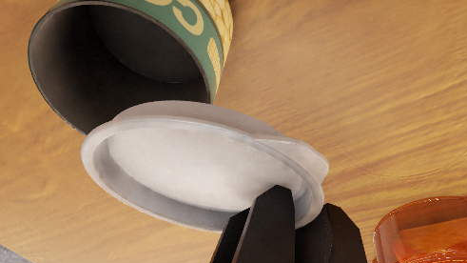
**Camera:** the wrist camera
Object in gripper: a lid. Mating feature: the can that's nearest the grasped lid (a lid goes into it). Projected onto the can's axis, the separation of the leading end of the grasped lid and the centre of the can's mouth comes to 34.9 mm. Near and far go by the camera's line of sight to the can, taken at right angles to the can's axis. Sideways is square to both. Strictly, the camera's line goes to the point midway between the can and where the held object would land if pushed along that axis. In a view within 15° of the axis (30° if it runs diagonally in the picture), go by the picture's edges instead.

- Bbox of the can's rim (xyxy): [32, 4, 208, 152]
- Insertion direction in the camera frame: [0.10, -0.73, 0.68]
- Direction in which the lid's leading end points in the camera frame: [0.15, -0.87, 0.47]
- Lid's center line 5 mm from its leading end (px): (205,180)
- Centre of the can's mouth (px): (122,89)
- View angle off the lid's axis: 62°
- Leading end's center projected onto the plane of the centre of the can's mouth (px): (227,93)
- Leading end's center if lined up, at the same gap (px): (83,159)

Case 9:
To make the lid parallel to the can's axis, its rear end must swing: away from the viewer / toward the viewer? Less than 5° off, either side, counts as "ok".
Toward

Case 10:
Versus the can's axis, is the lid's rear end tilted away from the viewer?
Yes
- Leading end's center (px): (209,165)

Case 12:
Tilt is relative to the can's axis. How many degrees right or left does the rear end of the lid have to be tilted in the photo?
3° left.

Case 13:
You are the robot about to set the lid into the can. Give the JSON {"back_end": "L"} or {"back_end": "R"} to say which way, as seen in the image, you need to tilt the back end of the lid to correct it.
{"back_end": "L"}

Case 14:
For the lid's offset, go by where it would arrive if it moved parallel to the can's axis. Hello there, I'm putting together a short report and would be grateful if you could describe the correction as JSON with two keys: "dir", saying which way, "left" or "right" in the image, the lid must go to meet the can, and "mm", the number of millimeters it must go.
{"dir": "left", "mm": 33.9}

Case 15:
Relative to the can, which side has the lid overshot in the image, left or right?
Right

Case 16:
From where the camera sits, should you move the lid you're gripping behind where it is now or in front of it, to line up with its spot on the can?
Behind

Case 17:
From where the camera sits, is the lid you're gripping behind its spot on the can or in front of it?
In front
